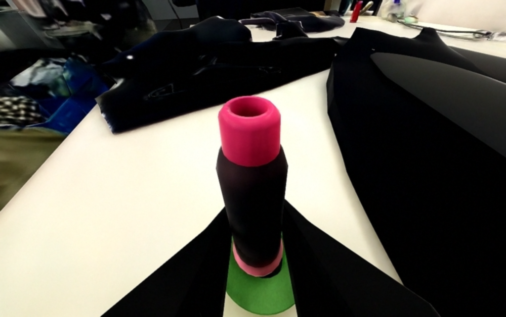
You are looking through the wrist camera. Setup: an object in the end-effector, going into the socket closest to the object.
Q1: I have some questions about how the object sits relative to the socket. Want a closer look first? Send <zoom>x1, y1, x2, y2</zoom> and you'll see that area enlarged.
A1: <zoom>140, 47, 410, 317</zoom>
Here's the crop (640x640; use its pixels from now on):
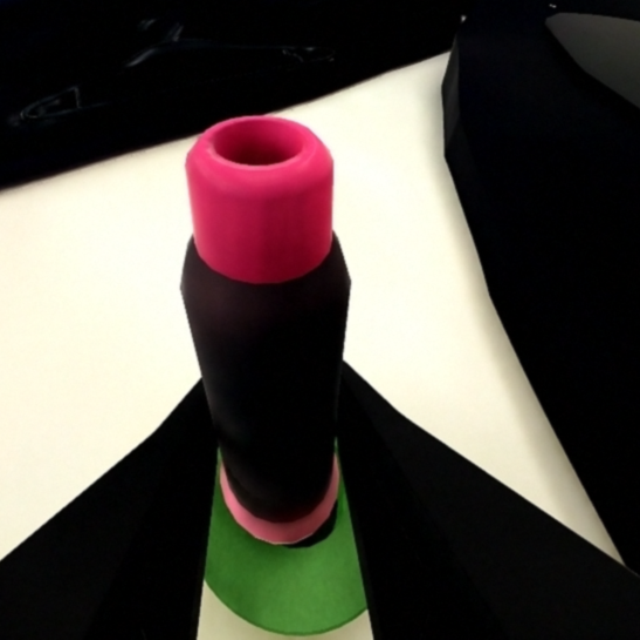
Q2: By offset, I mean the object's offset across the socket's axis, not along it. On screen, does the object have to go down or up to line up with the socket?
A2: Up
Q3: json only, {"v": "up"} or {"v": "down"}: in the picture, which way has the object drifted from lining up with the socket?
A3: {"v": "down"}
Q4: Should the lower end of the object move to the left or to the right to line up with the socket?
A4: right
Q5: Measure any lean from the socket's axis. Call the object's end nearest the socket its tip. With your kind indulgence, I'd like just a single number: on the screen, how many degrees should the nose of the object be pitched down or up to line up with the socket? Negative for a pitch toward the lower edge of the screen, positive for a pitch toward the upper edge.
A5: +3°
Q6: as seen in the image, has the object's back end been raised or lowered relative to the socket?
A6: it's been raised.
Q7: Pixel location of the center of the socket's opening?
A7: (292, 477)
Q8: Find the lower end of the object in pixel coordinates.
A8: (279, 471)
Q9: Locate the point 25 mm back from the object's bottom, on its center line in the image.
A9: (278, 444)
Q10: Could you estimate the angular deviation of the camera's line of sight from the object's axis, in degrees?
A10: 16°
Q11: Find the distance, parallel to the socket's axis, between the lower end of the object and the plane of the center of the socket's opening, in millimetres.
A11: Unclear when looking along the axis: probably 5 to 23 mm. A look from the side would help.
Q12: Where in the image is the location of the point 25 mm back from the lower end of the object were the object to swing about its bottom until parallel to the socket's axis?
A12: (279, 449)
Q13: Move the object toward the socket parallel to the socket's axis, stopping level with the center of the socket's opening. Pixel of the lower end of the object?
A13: (279, 483)
